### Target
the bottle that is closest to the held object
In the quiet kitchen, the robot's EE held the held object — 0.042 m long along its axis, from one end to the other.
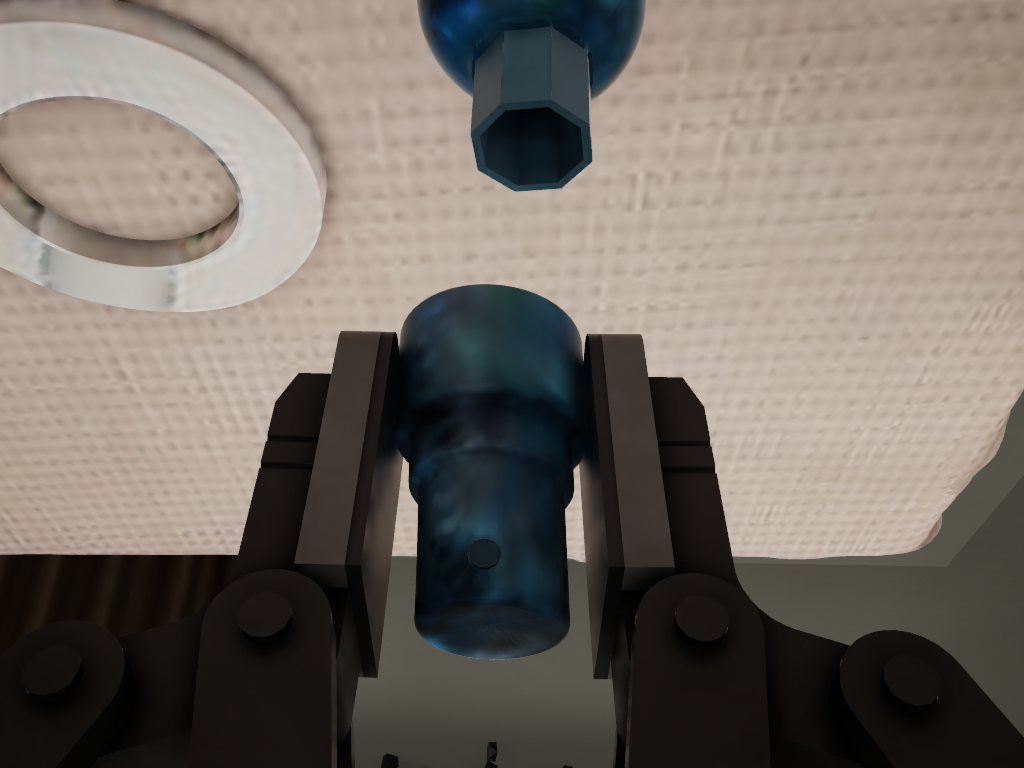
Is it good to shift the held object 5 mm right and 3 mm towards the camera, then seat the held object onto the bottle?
No. Tilt the held object's rear end 3° away from the camera, pivoting on its leading end. Then make that move, and slide it straight on.
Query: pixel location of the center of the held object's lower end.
[491, 341]
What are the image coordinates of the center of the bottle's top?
[532, 148]
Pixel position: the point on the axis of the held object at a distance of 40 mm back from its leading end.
[483, 616]
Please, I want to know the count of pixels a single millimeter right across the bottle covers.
6.6
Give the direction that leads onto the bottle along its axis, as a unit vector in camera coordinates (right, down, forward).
[0.01, -0.83, 0.56]
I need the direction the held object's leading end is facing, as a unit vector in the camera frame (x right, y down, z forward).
[0.01, -0.79, 0.61]
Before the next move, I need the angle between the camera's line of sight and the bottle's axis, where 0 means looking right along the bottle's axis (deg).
43°
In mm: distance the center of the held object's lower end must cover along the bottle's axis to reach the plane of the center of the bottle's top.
34 mm
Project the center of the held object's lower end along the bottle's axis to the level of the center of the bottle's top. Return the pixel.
[496, 162]
